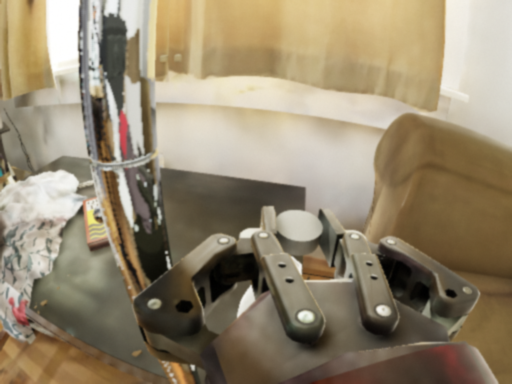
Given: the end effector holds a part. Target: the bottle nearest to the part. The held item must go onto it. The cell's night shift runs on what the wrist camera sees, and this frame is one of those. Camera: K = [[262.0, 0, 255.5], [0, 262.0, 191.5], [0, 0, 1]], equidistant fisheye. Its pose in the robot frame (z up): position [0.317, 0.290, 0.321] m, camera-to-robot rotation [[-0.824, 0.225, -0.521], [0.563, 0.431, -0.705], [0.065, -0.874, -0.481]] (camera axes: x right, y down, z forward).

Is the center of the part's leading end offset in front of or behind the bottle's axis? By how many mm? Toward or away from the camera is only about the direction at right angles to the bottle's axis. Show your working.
Lower end at (296, 238), bottle at (284, 267)
Gap along the axis ≈ 20.3 mm
Pushed straight on, it lands at (291, 261)
Its miss has a component of 6.5 px away from the viewer
Scale that way ≈ 1.01 px/mm
Offset = 6.5 / 1.01 = 6.4 mm
Answer: behind, 6.4 mm

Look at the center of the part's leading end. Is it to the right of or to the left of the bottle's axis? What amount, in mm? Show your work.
Lower end at (296, 238), bottle at (284, 267)
Gap along the axis ≈ 20.3 mm
Pushed straight on, it lands at (291, 261)
Its miss has a component of 6.0 px to the right
Scale that way ≈ 1.48 px/mm
Offset = 6.0 / 1.48 = 4.1 mm
Answer: right, 4.1 mm

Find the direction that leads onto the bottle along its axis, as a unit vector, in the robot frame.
[0.00, 0.00, -1.00]

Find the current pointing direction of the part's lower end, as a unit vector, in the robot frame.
[-0.06, -0.05, -1.00]

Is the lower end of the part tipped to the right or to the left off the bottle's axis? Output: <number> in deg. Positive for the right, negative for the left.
0

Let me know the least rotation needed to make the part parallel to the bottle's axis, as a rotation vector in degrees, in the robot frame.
[3, -3, 0]

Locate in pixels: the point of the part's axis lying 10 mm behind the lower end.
(298, 227)

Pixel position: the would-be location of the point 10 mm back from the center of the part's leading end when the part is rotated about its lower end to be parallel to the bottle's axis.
(298, 226)

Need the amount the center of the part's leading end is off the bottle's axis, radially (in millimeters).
7.6 mm
